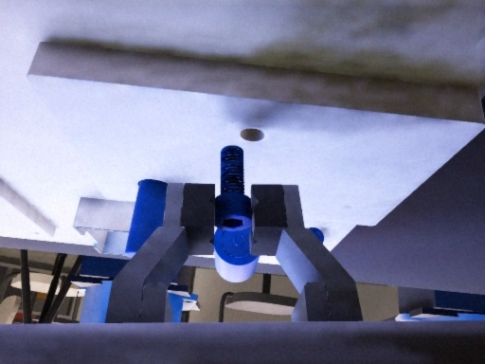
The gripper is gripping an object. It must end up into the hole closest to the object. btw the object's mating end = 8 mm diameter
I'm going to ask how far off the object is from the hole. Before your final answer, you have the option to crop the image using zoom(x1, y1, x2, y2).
zoom(150, 70, 320, 240)
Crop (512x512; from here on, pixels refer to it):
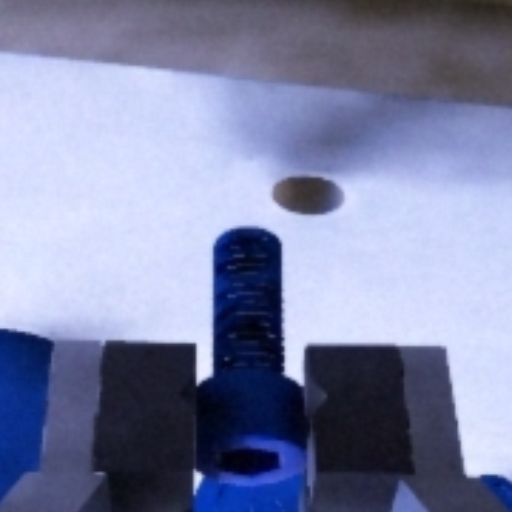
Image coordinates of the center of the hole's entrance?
(308, 196)
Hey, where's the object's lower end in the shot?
(247, 244)
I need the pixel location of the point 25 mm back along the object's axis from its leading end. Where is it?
(248, 436)
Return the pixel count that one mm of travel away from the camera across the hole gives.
4.3
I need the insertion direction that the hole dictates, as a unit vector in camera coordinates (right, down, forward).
[0.09, -0.91, 0.42]
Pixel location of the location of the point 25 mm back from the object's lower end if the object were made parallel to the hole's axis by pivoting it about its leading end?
(224, 446)
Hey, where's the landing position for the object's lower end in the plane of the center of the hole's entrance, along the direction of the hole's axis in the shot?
(254, 176)
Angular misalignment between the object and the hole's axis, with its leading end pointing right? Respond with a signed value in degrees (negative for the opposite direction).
-5.8
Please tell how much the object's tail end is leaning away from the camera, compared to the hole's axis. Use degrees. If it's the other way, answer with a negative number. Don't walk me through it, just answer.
-6.7
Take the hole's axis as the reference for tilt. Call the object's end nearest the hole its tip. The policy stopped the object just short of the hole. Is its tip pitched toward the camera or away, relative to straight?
Its tip is pitched away from the camera.
